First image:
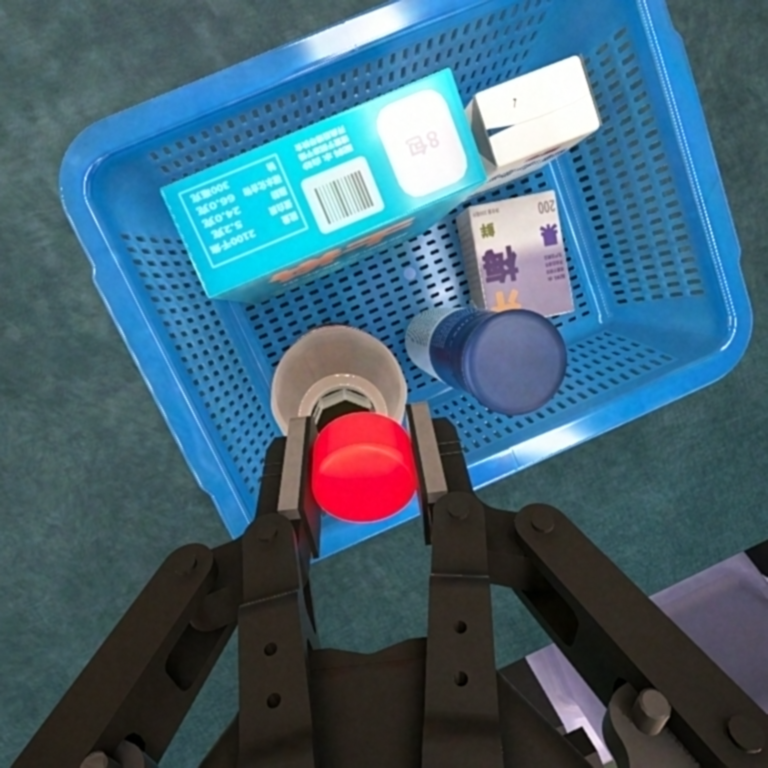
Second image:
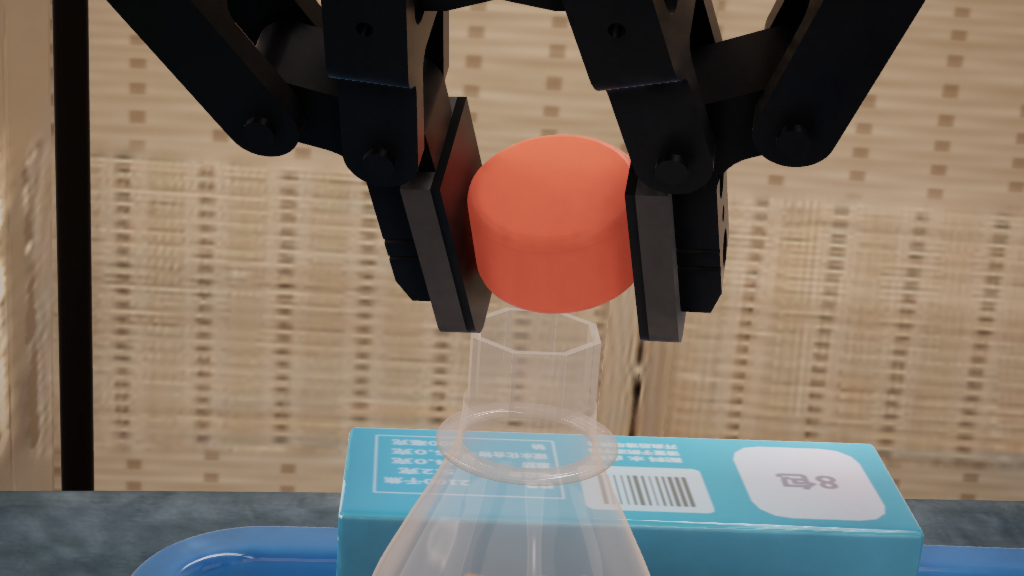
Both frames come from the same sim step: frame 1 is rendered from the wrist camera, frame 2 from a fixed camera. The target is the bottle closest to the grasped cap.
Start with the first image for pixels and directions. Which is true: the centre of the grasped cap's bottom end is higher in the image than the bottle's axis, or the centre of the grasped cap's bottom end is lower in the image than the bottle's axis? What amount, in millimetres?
Lower, 2 mm
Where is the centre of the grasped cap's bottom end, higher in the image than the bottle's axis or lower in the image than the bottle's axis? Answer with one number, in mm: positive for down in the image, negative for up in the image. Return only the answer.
+2
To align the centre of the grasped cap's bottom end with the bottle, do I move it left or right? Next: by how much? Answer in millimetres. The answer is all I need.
Left, 4 mm
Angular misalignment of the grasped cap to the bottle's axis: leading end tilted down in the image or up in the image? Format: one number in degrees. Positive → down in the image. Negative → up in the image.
-25.1
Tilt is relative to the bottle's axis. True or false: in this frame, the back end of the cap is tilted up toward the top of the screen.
False
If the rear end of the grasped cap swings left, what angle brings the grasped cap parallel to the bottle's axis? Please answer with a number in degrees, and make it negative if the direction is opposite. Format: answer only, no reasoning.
-1.2
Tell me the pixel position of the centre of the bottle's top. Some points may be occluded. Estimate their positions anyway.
(345, 431)
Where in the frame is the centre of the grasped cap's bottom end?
(362, 449)
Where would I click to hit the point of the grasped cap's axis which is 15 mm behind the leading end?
(365, 484)
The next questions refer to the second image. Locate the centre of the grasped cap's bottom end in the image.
(562, 259)
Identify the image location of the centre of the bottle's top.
(536, 330)
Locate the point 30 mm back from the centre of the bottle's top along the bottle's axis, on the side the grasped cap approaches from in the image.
(548, 166)
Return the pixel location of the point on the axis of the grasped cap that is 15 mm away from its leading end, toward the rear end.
(555, 192)
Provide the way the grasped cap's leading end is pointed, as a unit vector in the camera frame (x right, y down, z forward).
[0.10, 0.73, 0.67]
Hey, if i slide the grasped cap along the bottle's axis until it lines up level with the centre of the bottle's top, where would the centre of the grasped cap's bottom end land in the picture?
(556, 338)
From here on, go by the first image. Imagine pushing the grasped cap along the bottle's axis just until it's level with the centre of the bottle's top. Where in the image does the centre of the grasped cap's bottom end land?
(359, 437)
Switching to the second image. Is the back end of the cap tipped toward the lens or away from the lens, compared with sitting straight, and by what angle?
Toward the lens, 23.8°
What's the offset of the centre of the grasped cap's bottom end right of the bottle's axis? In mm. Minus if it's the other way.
+4
